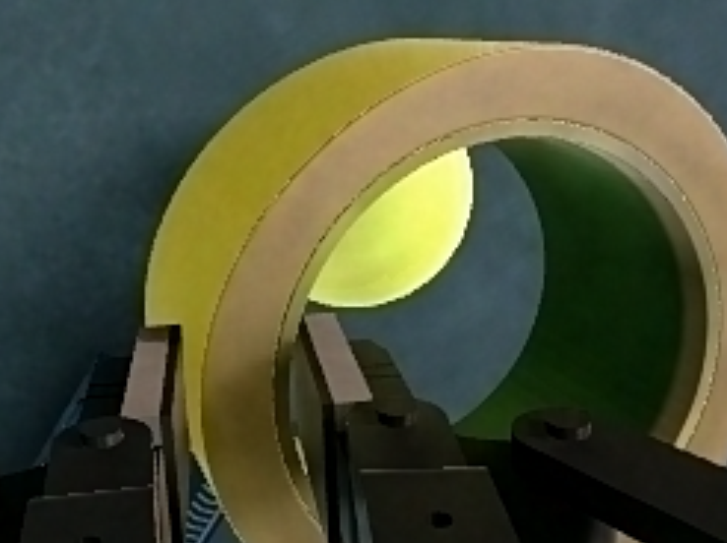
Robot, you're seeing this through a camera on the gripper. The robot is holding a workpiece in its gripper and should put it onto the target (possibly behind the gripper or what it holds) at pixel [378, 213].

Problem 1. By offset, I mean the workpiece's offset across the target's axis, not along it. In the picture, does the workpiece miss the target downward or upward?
It misses downward in the picture.
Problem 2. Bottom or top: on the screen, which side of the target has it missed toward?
bottom
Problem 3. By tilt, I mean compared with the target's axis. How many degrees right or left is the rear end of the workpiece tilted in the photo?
10° right.
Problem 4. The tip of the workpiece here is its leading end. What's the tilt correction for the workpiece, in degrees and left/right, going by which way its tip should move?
10° right
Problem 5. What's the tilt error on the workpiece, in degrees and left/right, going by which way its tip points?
10° left
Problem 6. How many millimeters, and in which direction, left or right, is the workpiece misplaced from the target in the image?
5.8 mm, left
